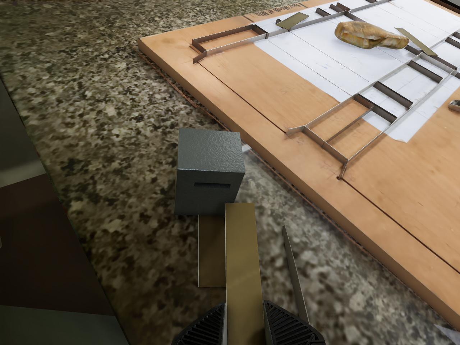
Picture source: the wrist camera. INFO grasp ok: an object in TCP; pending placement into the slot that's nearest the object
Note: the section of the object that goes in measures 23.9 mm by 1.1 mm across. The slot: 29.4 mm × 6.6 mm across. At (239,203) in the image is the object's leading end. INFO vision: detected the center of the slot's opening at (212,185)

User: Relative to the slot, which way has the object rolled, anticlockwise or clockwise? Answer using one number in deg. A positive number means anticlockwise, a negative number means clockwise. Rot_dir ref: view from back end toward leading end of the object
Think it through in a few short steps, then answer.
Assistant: Across its leading end, its midline runs from (225,203) to (253,202)
Matched to the slot, that would run from (225,201) to (253,204)
So it's rolled about 11° anticlockwise
So: 11
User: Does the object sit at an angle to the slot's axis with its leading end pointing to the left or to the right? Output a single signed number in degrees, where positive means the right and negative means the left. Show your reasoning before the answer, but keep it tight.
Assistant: Leading end at (239,203)
50 mm back along its center line: (242,263)
If it were straight, that would be at (246,263)
The difference has a component of 4.5 px to the left
At about 1.42 px/mm, that's 4.5 / 1.42 = 3.2 mm
Its back end leans asin(3.2 / 50) = 4° that way, so its leading end points to the right
So: 4
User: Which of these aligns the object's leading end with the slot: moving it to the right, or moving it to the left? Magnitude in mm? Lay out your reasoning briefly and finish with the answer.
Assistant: Leading end at (239,203), slot at (212,185)
Gap along the axis ≈ 13.1 mm
Pushed straight in, it lands at (237,189)
Its miss has a component of 24.8 px to the right
Scale that way ≈ 1.21 px/mm
Offset = 24.8 / 1.21 = 20.5 mm
So: left, 20.5 mm
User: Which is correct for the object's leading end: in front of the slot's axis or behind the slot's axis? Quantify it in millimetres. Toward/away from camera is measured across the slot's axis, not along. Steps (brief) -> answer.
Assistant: Leading end at (239,203), slot at (212,185)
Gap along the axis ≈ 13.1 mm
Pushed straight in, it lands at (237,189)
Its miss has a component of 6.6 px away from the viewer
Scale that way ≈ 0.69 px/mm
Offset = 6.6 / 0.69 = 9.6 mm
So: behind, 9.6 mm
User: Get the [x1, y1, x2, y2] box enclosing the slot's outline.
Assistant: [194, 182, 230, 188]
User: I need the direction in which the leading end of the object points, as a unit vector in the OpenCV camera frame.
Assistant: [-0.02, -0.79, 0.61]
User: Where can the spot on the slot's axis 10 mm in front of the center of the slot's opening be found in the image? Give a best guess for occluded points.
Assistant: (213,195)
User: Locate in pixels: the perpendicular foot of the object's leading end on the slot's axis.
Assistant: (213,199)
